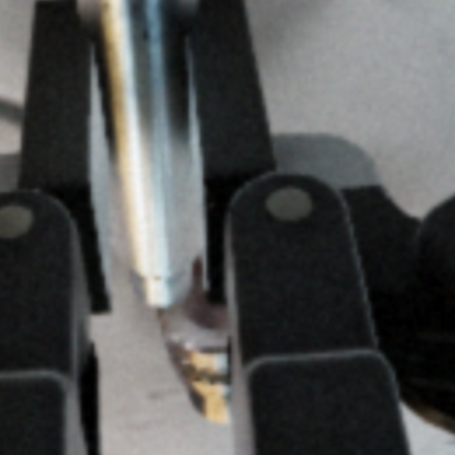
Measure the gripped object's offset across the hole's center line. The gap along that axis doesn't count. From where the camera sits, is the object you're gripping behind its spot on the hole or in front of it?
Behind
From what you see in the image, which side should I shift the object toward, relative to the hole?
The right
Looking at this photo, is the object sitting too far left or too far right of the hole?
It's sitting too far left.
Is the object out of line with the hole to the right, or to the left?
left
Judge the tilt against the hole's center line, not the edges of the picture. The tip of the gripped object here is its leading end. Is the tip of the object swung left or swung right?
It's swung left.
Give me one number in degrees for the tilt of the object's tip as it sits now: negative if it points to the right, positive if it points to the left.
+5°
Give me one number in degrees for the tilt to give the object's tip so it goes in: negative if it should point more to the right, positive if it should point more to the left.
-5°
